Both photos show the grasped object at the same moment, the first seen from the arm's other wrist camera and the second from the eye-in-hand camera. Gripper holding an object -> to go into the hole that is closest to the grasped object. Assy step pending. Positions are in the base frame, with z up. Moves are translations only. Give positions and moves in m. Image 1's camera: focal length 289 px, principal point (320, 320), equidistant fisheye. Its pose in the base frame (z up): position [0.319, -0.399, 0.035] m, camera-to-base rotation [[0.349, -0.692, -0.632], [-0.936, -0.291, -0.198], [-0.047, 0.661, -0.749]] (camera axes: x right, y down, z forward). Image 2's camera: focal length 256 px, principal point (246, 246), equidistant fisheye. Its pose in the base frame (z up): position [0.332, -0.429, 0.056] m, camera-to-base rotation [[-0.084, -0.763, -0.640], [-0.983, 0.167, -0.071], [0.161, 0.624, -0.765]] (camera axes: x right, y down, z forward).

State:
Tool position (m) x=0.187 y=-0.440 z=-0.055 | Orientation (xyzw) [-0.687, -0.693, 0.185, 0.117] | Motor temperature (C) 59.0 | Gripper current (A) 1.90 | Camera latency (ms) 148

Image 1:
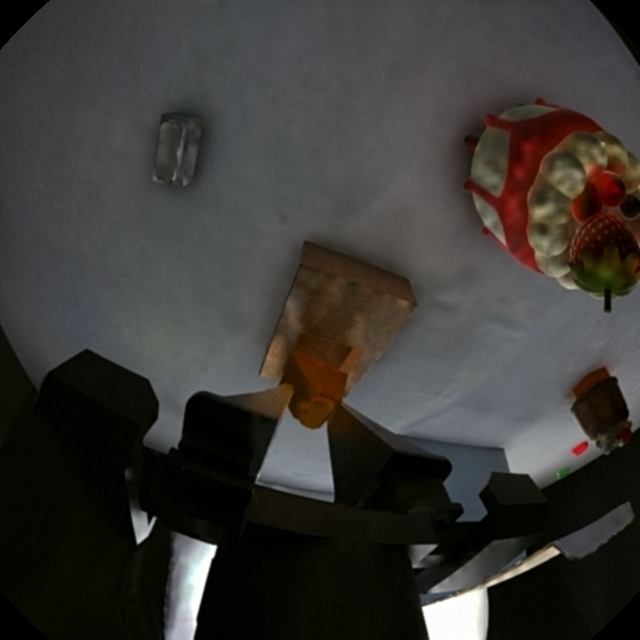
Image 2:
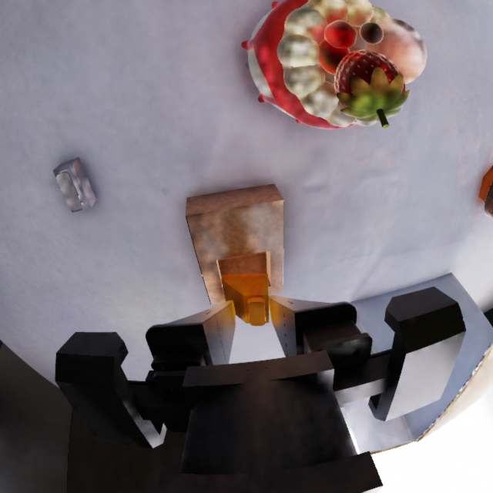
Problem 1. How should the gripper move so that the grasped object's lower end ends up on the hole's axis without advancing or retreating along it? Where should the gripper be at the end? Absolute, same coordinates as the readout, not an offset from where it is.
x=0.199 y=-0.441 z=-0.055
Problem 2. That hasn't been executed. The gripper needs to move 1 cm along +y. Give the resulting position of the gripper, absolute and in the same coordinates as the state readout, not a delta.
x=0.187 y=-0.430 z=-0.055
